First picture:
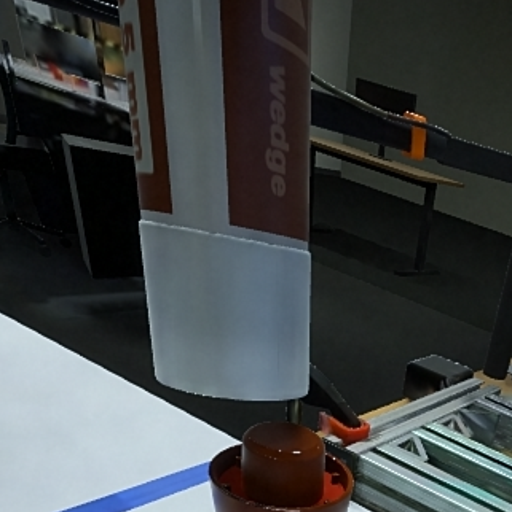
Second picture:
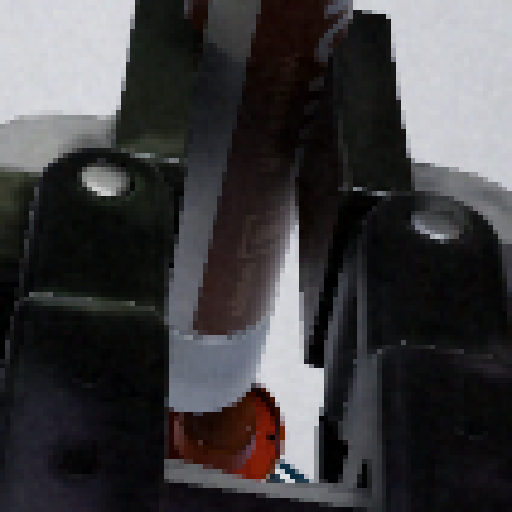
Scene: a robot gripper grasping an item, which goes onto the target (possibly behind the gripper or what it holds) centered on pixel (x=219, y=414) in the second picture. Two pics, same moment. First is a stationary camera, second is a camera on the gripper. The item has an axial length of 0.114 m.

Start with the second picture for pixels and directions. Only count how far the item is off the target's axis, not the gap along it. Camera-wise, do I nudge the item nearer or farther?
nearer
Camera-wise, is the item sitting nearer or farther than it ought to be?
farther
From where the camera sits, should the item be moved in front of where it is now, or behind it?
in front
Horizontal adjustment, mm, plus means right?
5 mm
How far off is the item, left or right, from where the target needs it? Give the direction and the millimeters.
5 mm left
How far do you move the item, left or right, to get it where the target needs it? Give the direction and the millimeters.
5 mm right
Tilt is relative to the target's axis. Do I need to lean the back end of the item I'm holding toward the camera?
Yes.
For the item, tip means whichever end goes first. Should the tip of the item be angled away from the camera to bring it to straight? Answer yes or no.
yes
